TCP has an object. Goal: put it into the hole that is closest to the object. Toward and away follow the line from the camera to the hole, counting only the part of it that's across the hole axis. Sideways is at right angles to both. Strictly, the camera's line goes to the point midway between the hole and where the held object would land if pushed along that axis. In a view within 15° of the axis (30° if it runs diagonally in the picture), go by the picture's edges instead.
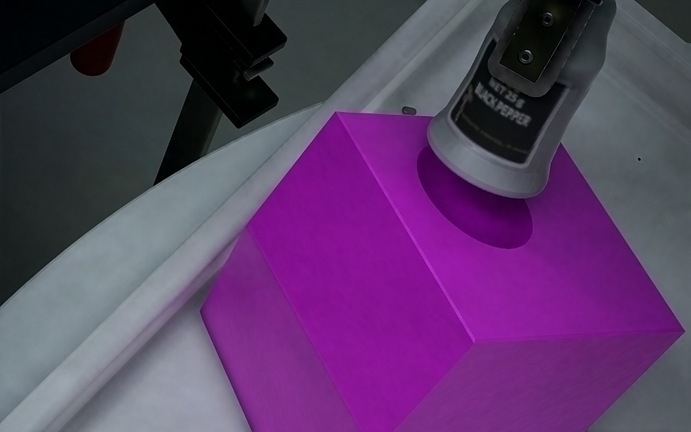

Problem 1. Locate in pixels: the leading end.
[485, 158]
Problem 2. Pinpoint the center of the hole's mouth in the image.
[475, 194]
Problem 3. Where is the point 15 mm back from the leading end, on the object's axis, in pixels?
[504, 123]
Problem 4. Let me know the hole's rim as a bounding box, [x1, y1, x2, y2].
[417, 142, 532, 248]
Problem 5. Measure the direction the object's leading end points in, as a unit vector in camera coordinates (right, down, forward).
[-0.40, 0.77, 0.49]
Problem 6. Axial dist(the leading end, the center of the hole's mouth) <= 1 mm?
no
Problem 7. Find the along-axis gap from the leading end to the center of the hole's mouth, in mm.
13 mm
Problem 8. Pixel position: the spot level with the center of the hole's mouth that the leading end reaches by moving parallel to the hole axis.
[463, 183]
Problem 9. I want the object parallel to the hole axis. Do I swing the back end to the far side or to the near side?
near side
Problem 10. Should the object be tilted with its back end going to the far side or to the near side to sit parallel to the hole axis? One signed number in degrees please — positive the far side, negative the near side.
-3
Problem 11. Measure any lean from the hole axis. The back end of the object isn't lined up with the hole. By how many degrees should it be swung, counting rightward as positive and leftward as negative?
+11°
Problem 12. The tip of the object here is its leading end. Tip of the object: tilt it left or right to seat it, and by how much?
Left by 11°
